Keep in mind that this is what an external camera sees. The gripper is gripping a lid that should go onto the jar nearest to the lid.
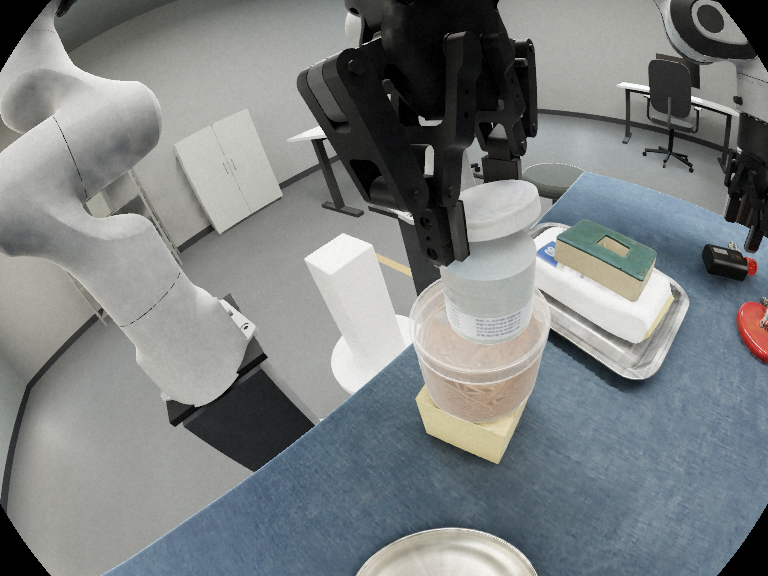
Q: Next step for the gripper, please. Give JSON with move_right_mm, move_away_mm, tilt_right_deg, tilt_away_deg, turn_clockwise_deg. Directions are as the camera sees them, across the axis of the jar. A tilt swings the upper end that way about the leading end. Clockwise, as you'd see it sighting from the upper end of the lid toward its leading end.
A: {"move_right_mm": -3.5, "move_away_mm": -17.6, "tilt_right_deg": 11, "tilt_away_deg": -6, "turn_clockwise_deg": 0}
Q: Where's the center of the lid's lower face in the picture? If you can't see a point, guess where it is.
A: [491, 216]
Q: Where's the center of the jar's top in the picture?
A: [486, 247]
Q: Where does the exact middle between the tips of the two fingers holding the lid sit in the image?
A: [480, 232]
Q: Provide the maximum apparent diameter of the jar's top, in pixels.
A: 99 px
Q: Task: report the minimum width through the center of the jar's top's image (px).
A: 57 px
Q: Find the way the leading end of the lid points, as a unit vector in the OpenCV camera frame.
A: [0.39, 0.79, 0.47]
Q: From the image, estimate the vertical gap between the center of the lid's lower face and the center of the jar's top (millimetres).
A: 7 mm
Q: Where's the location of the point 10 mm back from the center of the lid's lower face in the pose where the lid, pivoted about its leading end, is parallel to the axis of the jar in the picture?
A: [490, 198]
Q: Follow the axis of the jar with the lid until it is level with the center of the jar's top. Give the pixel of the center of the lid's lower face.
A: [492, 228]
